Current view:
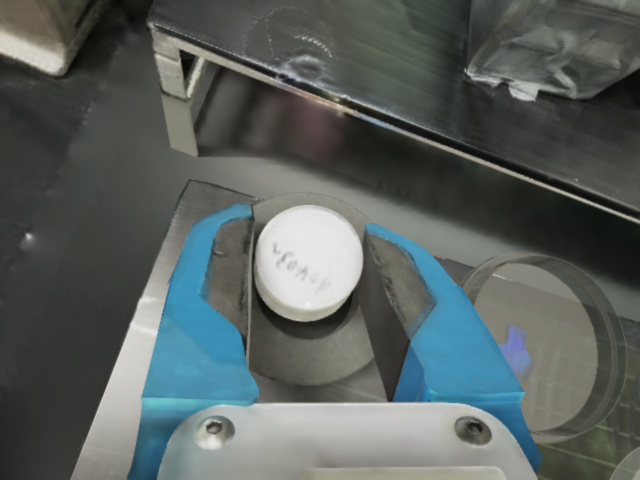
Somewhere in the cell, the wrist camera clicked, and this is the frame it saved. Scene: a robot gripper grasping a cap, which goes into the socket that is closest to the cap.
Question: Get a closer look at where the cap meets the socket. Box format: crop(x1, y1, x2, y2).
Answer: crop(190, 210, 390, 410)
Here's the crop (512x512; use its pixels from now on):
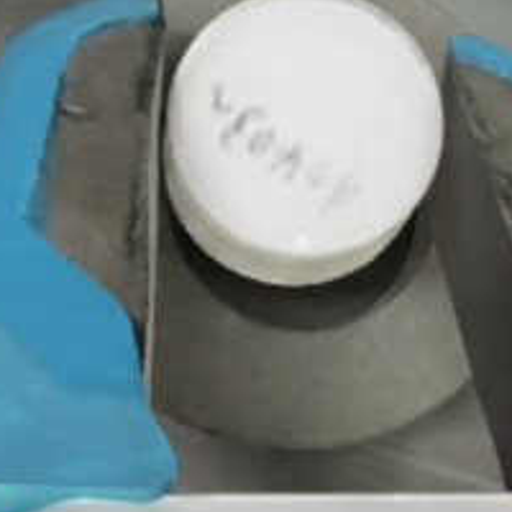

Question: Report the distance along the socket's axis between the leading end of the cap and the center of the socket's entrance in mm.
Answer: Hard to tell when looking along the axis: probably 0 to 13 mm. A look from the side would settle it.

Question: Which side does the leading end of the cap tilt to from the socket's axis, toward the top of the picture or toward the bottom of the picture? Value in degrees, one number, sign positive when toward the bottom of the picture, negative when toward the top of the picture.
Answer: 1

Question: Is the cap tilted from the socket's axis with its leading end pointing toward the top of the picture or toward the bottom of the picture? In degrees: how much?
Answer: 1° down

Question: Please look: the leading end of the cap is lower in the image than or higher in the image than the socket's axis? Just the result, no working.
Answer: higher
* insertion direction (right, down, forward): [-0.22, 0.25, 0.94]
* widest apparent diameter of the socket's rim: 281 px
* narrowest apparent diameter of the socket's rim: 271 px
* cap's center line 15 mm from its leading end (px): (301, 132)
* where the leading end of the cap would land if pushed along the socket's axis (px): (284, 164)

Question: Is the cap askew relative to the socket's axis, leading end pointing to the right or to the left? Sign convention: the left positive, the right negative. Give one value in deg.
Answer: -7
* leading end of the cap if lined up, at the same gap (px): (317, 179)
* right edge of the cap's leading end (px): (422, 156)
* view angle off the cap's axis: 13°
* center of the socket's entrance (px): (306, 188)
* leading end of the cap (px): (294, 154)
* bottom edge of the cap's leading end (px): (293, 285)
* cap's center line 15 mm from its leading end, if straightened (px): (313, 134)

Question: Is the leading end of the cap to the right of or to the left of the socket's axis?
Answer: left

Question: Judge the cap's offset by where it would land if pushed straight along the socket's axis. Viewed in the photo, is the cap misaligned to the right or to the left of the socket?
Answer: Left
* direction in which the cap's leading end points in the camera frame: [-0.10, 0.28, 0.96]
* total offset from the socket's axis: 5.3 mm
